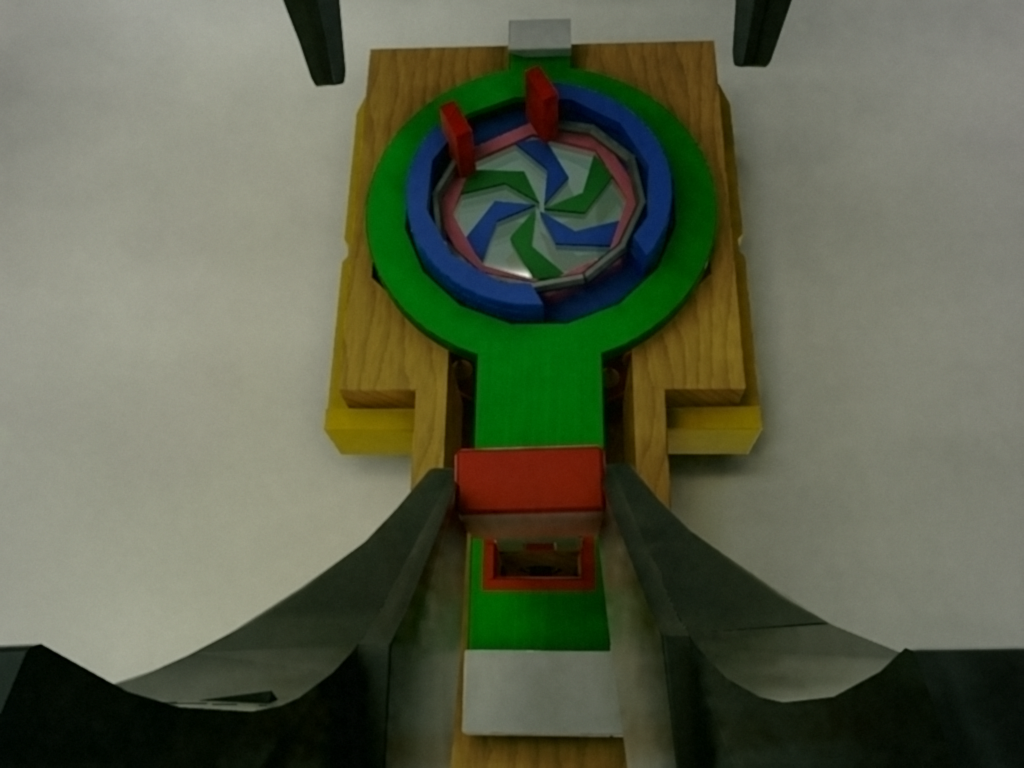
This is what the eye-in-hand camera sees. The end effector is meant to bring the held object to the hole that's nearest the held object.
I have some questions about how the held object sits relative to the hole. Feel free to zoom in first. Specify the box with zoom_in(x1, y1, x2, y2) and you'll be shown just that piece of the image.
zoom_in(430, 410, 620, 600)
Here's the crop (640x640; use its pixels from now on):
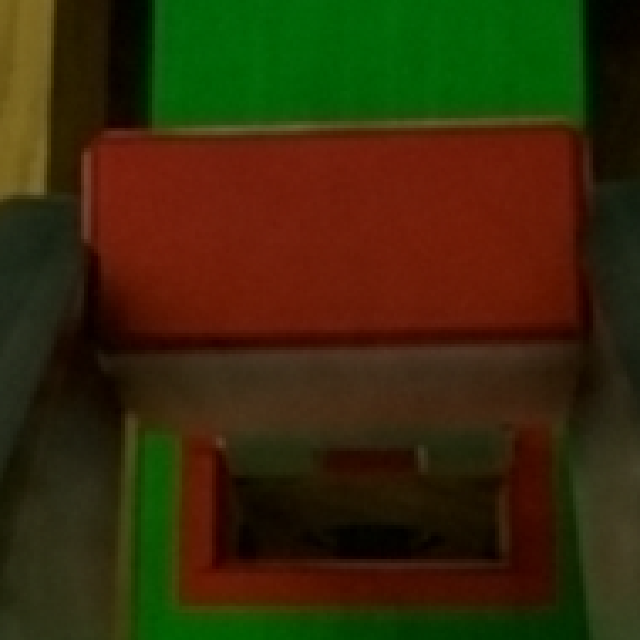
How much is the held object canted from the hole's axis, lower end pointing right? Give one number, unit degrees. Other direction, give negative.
0.5
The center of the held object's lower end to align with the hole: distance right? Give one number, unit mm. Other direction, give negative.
-0.6
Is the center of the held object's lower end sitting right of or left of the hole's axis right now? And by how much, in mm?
Right, 0.6 mm
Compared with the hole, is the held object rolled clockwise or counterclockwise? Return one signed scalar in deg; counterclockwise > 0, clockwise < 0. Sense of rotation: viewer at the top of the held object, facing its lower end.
1.4
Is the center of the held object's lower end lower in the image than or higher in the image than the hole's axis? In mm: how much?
Higher, 2.4 mm
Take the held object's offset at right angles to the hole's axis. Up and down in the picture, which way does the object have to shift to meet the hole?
Down
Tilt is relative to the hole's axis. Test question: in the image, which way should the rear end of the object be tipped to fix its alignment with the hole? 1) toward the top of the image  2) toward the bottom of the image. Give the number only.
1
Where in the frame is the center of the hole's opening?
(366, 509)
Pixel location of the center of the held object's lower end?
(372, 442)
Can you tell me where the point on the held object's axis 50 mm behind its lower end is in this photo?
(338, 243)
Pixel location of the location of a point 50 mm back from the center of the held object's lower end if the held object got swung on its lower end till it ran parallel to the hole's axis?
(348, 175)
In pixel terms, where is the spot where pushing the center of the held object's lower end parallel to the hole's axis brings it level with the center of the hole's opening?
(375, 469)
